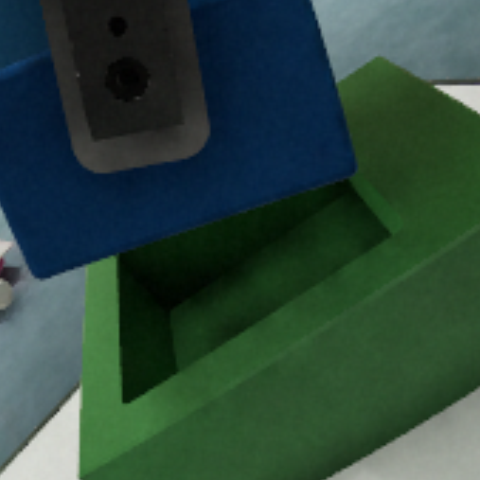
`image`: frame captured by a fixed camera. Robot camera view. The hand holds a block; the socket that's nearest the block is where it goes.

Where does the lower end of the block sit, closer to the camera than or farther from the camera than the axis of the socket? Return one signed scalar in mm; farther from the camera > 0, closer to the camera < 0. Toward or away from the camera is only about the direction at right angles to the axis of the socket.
0
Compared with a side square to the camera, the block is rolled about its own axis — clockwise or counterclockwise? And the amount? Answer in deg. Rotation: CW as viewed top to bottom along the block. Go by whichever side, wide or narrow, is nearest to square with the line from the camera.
2° clockwise
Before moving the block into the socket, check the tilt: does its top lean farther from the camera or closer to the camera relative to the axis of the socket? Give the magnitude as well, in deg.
5° farther
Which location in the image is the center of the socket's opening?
[231, 241]
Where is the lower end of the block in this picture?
[186, 183]
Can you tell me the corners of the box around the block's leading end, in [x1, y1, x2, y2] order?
[34, 115, 362, 286]
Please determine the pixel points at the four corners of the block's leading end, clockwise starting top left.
[70, 191], [291, 115], [362, 176], [34, 286]
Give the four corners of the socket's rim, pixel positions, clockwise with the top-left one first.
[116, 254], [310, 119], [407, 225], [121, 407]
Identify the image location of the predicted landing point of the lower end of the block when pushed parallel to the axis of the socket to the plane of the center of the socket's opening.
[231, 240]
